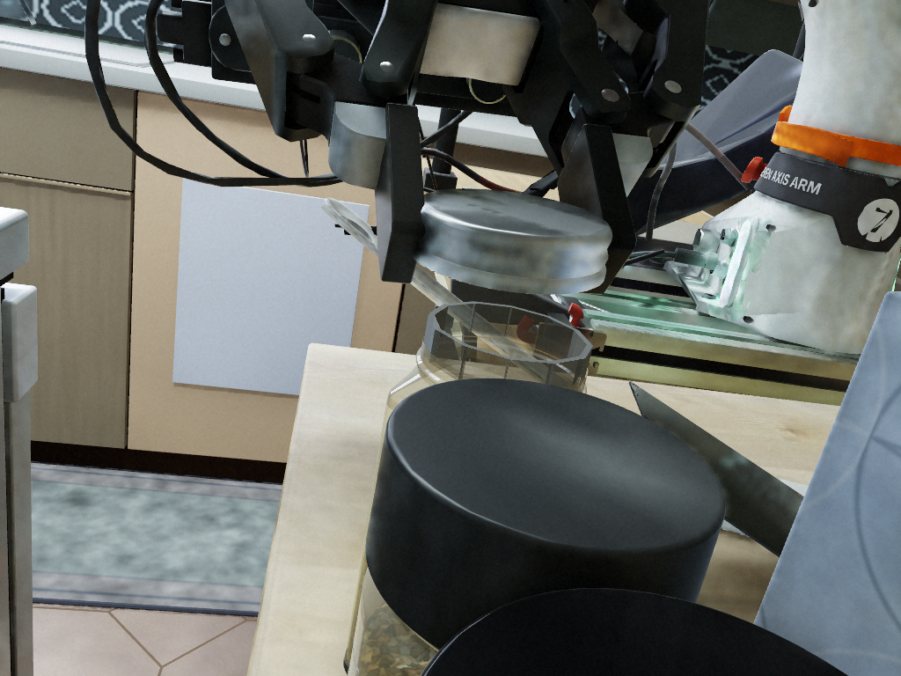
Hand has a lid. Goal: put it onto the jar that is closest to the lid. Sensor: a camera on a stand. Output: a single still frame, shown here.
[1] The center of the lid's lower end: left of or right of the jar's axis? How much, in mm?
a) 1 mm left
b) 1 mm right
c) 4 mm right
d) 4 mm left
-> d
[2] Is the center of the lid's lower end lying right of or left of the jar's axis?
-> left
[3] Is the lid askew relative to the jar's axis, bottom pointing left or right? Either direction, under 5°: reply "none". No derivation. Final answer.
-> none
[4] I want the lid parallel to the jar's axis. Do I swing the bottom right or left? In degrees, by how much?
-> left, 2°
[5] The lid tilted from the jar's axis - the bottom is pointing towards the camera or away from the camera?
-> away
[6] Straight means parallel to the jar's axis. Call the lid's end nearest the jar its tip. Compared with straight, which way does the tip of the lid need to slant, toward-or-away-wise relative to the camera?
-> Toward the camera
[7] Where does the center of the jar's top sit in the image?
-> (510, 329)
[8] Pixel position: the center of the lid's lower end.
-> (506, 260)
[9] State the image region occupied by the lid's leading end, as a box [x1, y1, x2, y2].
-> [408, 233, 604, 295]
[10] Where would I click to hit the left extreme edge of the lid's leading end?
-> (409, 245)
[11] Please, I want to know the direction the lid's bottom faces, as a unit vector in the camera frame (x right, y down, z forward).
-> [-0.12, 0.92, 0.38]
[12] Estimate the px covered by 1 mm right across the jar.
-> 4.4
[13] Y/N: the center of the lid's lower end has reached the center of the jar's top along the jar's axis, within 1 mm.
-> no
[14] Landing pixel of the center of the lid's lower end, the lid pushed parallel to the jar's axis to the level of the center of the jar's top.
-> (493, 324)
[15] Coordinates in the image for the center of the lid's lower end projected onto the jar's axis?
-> (523, 265)
